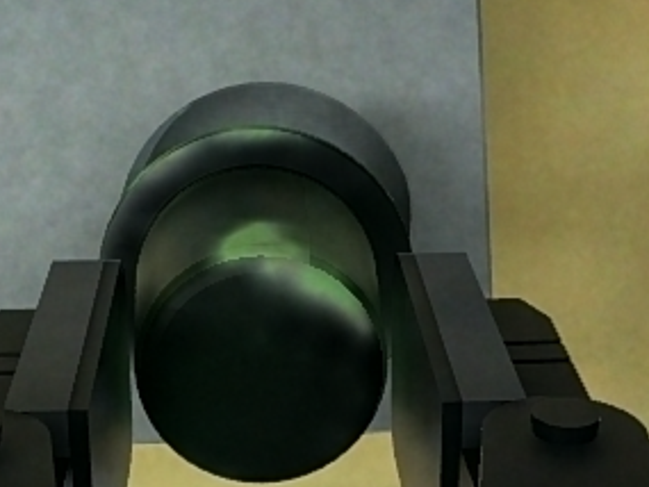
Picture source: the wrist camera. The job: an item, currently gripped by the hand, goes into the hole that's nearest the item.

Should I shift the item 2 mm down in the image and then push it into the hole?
Not yet. That move goes the wrong way. Tilt the item's tail end 5 degrees left and 10 degrees up in the image, pivoting on its leading end. Move the item 2 mm up in the image. Then push it straight in.
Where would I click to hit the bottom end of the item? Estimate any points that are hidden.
(255, 278)
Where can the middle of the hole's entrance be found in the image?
(265, 232)
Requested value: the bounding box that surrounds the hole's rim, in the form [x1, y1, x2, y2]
[117, 81, 415, 378]
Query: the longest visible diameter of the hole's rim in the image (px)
299 px
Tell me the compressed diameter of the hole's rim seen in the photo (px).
294 px
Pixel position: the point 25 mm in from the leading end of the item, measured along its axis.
(260, 360)
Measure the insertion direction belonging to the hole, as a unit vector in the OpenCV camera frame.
[0.07, -0.16, 0.98]
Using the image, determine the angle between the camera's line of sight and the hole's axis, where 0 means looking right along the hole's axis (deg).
8 degrees
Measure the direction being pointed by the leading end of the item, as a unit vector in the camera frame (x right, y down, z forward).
[-0.01, -0.32, 0.95]
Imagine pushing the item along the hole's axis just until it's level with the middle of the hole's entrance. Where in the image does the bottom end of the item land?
(267, 251)
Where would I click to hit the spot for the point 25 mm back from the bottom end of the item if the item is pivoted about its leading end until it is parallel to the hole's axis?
(239, 317)
